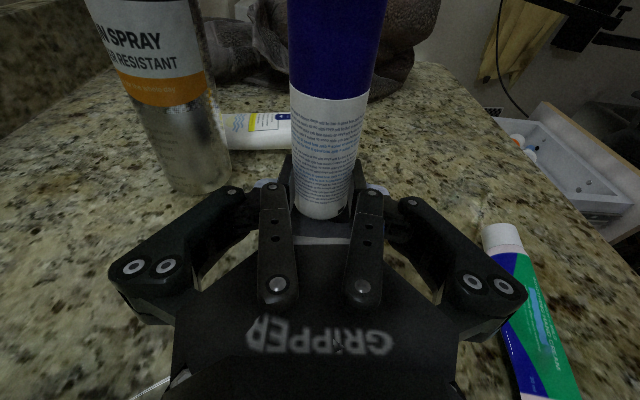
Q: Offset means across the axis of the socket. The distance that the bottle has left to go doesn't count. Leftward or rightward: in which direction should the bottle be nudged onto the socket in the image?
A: Rightward
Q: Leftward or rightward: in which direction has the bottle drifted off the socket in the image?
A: Leftward
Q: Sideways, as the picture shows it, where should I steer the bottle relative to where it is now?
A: Further right
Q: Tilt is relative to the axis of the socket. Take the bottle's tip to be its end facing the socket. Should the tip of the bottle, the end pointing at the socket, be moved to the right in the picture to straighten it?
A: No
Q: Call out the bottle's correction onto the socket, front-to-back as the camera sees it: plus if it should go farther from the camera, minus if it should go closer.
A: +4 mm
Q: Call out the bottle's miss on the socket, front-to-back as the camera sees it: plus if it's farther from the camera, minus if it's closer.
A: -4 mm
